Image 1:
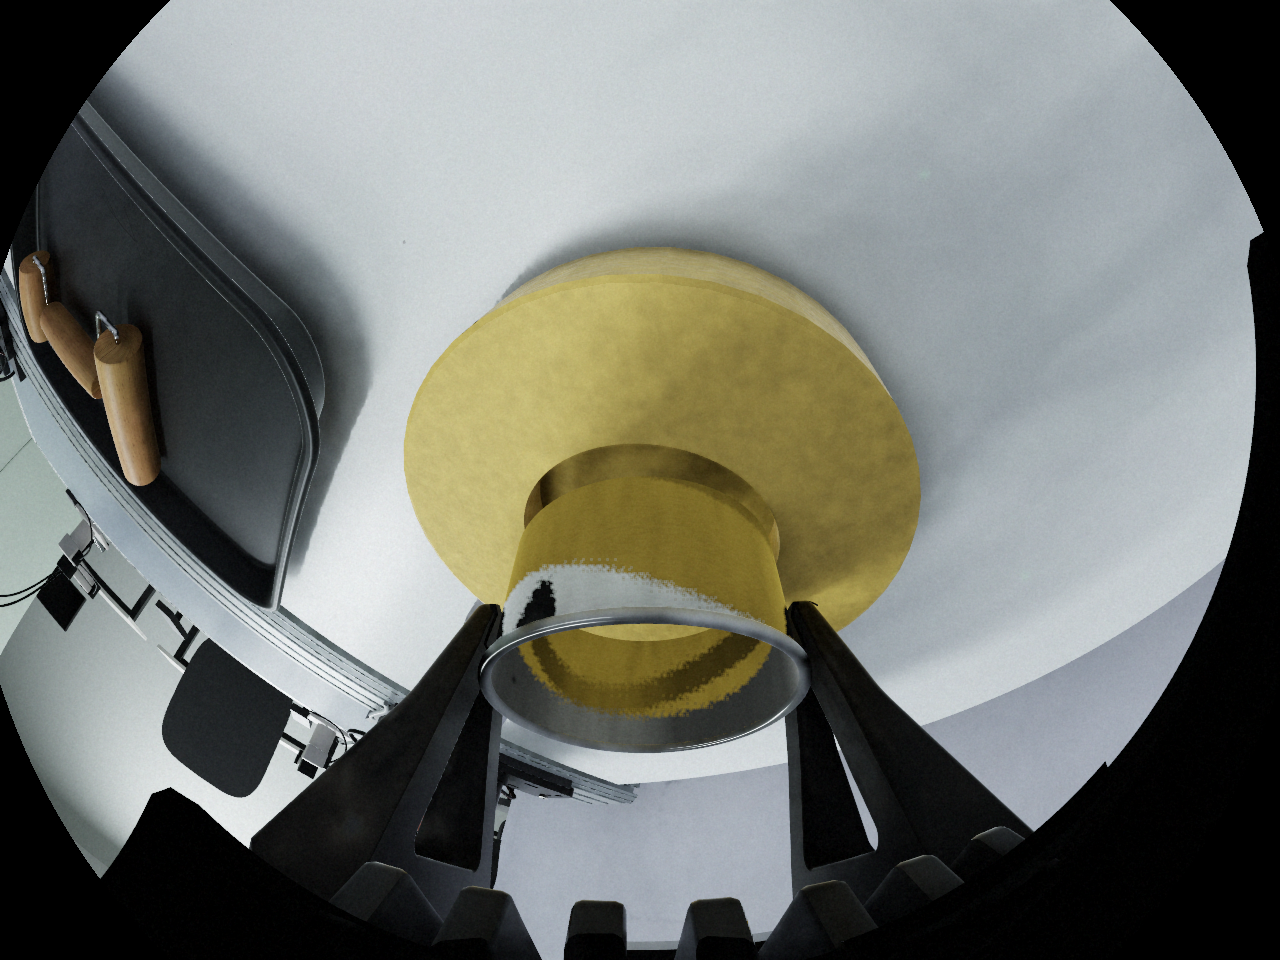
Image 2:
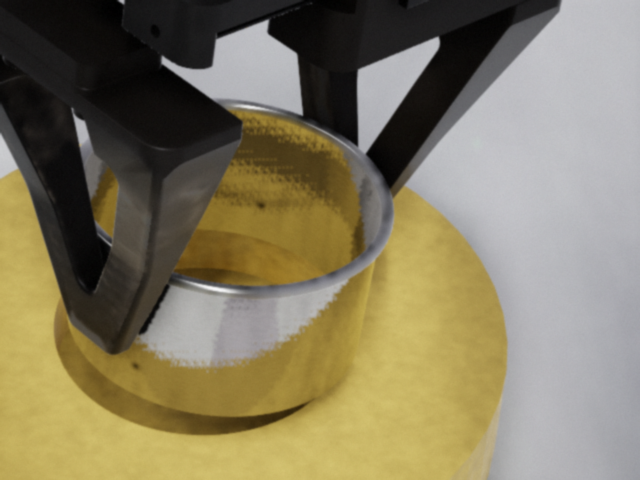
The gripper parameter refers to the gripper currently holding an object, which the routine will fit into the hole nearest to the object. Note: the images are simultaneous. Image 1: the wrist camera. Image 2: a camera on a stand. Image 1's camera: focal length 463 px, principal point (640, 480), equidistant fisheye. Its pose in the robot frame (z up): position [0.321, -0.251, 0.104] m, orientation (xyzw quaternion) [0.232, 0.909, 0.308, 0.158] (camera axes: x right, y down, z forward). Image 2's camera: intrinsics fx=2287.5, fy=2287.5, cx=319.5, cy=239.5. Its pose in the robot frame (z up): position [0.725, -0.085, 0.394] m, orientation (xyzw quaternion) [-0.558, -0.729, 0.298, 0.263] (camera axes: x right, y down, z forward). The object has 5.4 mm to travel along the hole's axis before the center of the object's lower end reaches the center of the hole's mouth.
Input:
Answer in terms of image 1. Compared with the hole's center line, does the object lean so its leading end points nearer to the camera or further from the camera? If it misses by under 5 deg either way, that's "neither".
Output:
neither
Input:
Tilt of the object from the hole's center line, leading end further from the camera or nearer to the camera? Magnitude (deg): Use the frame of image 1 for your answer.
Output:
further, 1 deg
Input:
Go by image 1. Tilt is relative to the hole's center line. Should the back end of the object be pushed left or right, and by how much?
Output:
Left, 8°
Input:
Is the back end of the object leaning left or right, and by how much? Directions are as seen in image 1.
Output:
Right, 8°
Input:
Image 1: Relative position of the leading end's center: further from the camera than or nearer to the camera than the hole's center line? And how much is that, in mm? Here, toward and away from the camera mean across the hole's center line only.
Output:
further, 4.0 mm
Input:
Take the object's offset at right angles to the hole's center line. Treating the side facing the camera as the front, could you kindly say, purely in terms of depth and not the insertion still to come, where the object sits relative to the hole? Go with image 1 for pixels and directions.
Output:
Behind it
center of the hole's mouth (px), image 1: (648, 550)
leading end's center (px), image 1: (644, 576)
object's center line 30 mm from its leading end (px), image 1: (645, 682)
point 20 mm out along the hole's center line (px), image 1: (636, 615)
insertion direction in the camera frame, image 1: [0.14, -0.63, 0.76]
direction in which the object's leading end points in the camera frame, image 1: [0.00, -0.63, 0.77]
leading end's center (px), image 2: (214, 317)
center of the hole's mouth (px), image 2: (202, 324)
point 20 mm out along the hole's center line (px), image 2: (203, 260)
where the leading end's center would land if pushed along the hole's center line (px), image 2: (213, 334)
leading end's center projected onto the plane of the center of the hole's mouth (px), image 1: (647, 560)
